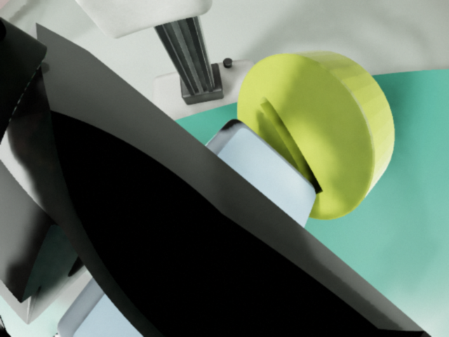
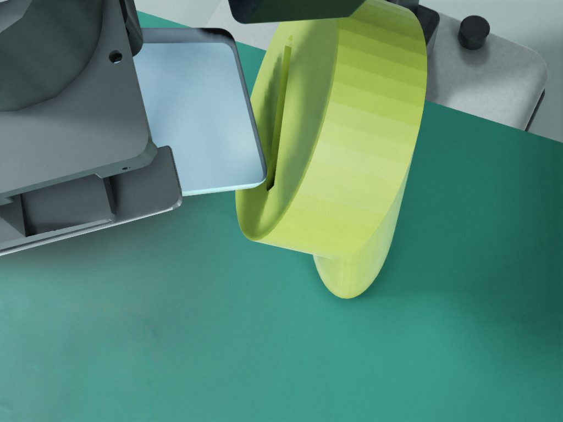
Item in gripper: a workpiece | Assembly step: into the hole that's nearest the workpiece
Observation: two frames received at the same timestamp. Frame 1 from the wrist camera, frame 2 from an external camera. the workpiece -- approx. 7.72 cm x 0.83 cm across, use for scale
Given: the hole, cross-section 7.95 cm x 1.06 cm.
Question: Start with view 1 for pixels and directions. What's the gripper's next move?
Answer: Tilt the workpiece's tail end 22 degrees toward the top of the picture and 10 degrees away from the viewer, pivoting on its leading end. Move the workpiece 1 mm toward the top of the picture and 1 mm toward the viewer. Then push it straight in.

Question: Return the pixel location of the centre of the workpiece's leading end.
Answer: [276, 154]

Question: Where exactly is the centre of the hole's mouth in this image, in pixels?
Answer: [290, 144]

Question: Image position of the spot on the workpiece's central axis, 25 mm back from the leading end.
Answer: [260, 181]

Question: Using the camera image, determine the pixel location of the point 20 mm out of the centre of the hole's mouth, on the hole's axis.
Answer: [271, 155]

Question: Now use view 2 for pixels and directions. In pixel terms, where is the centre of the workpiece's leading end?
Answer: [249, 105]

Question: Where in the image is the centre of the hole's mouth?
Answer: [280, 110]

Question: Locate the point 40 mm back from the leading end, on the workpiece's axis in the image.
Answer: [170, 110]

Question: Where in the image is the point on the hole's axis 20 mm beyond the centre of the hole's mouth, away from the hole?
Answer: [239, 99]

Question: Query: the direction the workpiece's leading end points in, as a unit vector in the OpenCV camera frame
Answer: [0.84, -0.12, 0.53]

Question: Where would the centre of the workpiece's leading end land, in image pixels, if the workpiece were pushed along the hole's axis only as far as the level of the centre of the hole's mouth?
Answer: [278, 114]

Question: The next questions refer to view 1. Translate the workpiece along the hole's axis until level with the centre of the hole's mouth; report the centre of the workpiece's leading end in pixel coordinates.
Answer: [290, 146]
